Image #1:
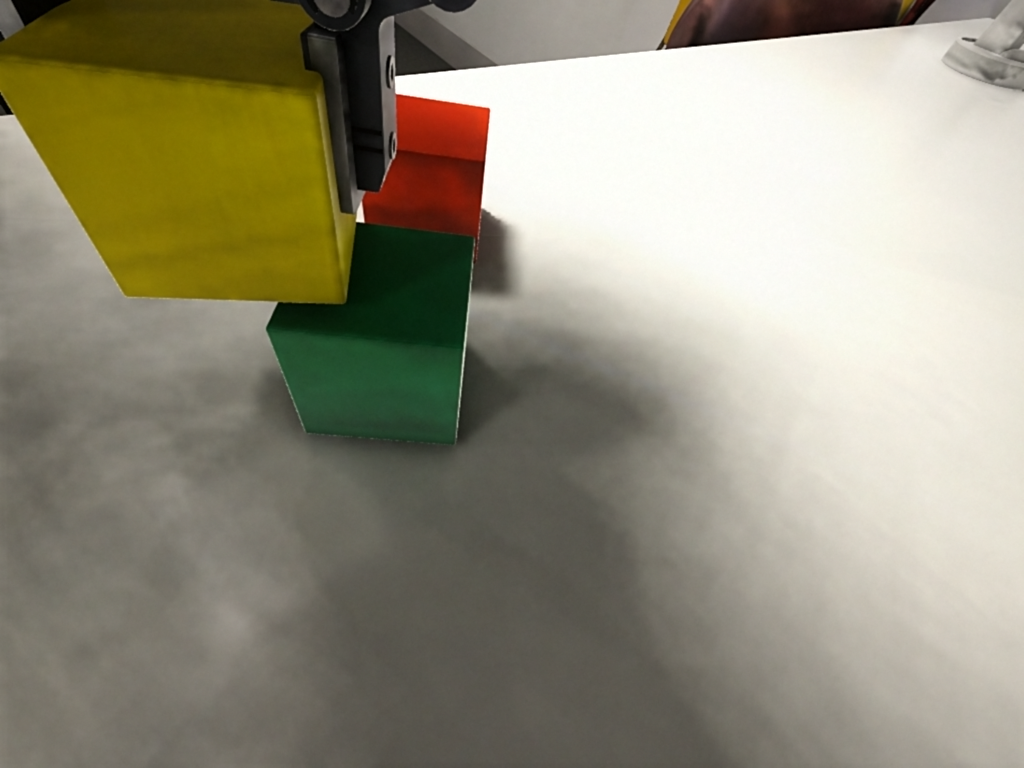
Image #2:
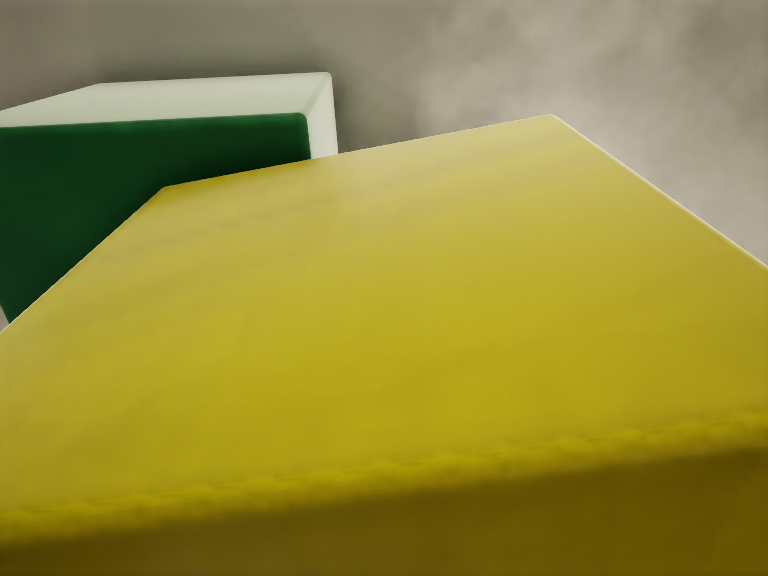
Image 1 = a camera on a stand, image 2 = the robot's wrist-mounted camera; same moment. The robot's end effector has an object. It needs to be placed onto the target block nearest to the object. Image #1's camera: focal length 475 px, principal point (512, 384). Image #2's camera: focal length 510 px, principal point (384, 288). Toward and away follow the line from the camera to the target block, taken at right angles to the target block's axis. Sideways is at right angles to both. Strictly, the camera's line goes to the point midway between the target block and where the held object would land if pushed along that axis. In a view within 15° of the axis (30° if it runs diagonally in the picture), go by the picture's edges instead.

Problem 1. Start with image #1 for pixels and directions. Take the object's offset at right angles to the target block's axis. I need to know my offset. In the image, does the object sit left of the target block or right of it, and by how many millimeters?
Left of it, 30.1 mm

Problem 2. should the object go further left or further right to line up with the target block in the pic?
further right

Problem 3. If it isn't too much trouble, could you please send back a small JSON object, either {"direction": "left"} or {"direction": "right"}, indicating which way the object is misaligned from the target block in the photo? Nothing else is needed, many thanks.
{"direction": "left"}

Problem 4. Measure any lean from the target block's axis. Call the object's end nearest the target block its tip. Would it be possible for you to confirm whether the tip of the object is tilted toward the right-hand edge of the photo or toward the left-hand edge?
It is tilted toward the left-hand edge.

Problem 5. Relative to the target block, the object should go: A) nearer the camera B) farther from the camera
A

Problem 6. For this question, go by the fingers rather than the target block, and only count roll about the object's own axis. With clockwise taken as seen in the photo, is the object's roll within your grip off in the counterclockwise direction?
Yes

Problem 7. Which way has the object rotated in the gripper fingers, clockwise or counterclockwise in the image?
Counterclockwise

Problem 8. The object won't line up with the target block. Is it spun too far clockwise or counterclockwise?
It's spun 8° too far counterclockwise.

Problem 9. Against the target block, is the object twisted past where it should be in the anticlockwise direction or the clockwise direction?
anticlockwise
